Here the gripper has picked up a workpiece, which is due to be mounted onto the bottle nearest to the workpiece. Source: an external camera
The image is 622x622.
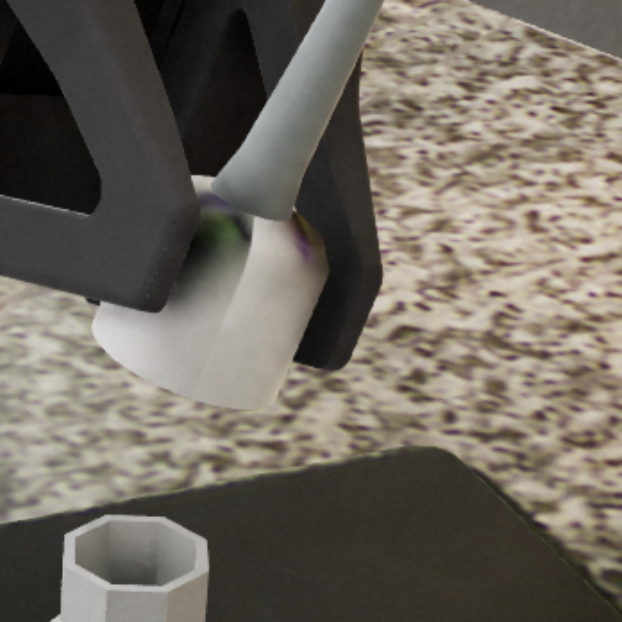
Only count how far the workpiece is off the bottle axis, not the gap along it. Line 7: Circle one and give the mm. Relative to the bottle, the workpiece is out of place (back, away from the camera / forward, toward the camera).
Back, away from the camera, 2 mm
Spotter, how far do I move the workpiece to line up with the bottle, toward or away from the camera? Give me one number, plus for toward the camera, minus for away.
+2 mm
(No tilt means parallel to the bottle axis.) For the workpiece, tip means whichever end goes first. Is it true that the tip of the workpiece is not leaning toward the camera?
No
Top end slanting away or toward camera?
away
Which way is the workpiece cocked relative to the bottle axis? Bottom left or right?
Left
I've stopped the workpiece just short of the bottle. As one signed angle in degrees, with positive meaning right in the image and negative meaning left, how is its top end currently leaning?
17°
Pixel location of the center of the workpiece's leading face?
(184, 360)
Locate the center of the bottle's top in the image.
(135, 552)
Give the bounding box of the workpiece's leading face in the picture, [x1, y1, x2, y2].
[91, 313, 277, 409]
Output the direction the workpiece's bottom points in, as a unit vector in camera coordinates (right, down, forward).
[-0.35, 0.87, 0.35]
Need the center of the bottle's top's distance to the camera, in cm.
44.9 cm
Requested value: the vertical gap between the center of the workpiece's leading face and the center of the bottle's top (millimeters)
27 mm
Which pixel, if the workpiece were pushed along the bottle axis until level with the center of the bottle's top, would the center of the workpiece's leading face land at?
(172, 545)
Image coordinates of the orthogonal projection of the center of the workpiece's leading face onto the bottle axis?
(147, 367)
